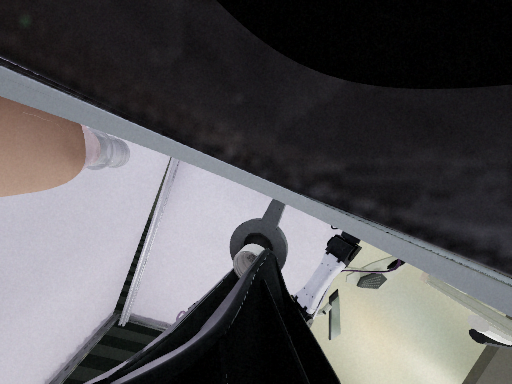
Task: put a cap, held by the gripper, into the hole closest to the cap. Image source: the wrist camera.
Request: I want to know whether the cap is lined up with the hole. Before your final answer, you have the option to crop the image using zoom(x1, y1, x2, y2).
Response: zoom(220, 200, 320, 300)
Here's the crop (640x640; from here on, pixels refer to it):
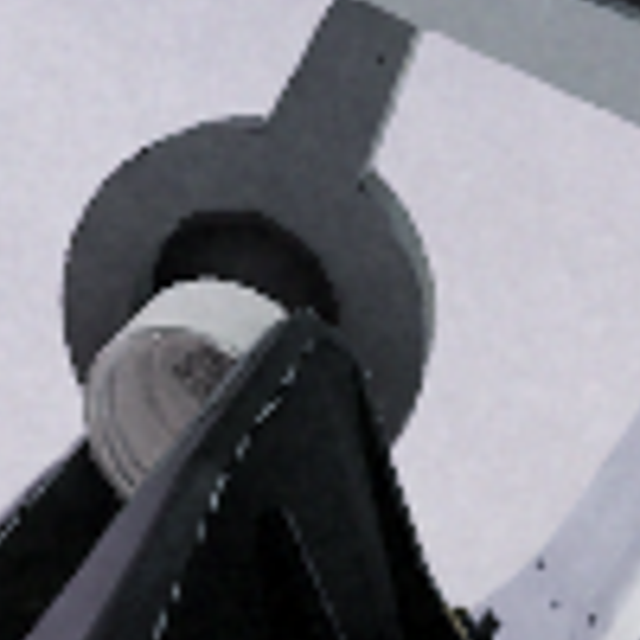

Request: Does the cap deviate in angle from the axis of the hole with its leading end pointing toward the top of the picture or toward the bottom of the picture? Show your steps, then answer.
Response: Leading end at (227, 374)
10 mm back along its center line: (200, 418)
If it were straight, that would be at (204, 403)
The difference has a component of 16.2 px toward the bottom of the picture
At about 7.85 px/mm, that's 16.2 / 7.85 = 2.1 mm
Its back end leans asin(2.1 / 10) = 12° that way, so its leading end points toward the top of the picture
Final answer: up

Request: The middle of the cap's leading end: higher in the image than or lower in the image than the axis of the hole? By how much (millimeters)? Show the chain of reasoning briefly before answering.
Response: Leading end at (227, 374), hole at (232, 319)
Gap along the axis ≈ 8.6 mm
Pushed straight in, it lands at (245, 352)
Its miss has a component of 31.9 px toward the bottom of the picture
Scale that way ≈ 6.88 px/mm
Offset = 31.9 / 6.88 = 4.6 mm
Final answer: 4.6 mm lower

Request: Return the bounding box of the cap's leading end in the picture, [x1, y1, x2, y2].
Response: [132, 276, 329, 470]

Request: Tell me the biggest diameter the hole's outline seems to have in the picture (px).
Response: 228

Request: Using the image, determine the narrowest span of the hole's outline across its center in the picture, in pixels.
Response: 202

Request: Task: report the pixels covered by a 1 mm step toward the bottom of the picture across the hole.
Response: 6.9

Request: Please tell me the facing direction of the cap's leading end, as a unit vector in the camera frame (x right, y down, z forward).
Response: [0.35, -0.18, 0.92]

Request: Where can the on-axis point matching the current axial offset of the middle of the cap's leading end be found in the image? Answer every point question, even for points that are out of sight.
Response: (213, 338)
